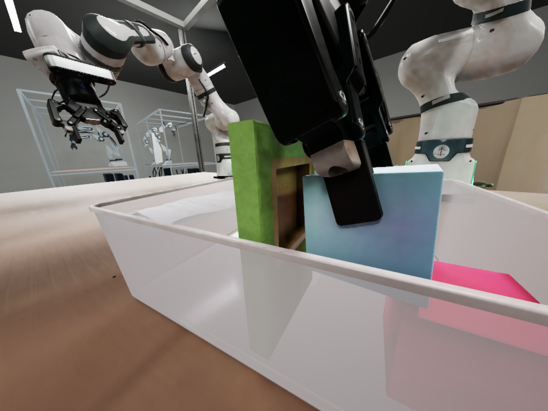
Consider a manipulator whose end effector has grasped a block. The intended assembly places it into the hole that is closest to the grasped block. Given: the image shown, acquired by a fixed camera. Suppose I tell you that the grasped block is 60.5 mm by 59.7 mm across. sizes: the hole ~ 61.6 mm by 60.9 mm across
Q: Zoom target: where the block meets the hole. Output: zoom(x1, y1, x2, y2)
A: zoom(240, 80, 510, 350)
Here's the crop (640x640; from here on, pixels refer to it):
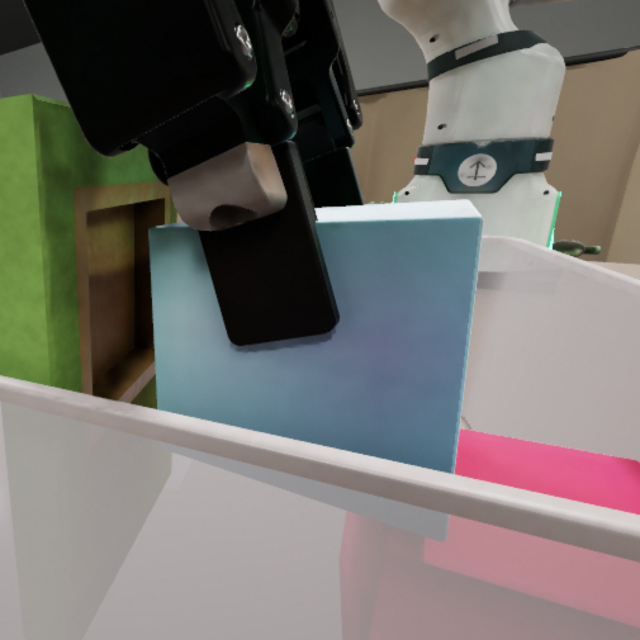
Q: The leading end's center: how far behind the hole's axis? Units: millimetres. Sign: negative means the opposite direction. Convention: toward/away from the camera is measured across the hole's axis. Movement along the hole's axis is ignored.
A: 3
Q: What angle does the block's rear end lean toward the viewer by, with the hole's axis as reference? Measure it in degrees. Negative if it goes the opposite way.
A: 11
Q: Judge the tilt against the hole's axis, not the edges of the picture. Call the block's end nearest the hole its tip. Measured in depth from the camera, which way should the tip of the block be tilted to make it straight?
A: Toward the camera
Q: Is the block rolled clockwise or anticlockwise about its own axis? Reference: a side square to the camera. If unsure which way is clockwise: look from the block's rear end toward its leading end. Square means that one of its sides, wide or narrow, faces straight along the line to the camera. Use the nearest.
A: anticlockwise
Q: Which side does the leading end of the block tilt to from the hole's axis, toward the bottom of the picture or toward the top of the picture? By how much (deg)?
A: 1° down
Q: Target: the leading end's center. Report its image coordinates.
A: (201, 316)
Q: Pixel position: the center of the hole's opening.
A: (133, 298)
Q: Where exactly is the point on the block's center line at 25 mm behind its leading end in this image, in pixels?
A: (287, 325)
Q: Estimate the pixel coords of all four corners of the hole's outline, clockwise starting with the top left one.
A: (86, 211), (165, 197), (162, 351), (93, 426)
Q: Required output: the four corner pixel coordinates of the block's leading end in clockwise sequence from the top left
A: (146, 227), (235, 211), (236, 373), (157, 448)
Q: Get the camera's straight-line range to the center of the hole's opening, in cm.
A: 14.4 cm
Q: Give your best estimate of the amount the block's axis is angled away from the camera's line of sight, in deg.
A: 66
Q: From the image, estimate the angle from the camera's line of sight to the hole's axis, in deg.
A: 68
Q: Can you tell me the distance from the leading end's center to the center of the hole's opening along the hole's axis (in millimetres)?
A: 22
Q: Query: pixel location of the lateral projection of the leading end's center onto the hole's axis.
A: (200, 305)
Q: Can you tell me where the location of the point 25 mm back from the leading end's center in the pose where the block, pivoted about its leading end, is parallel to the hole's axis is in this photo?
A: (289, 327)
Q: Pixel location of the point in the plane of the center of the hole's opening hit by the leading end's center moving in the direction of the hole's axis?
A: (135, 308)
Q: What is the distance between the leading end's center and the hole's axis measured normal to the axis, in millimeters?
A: 4
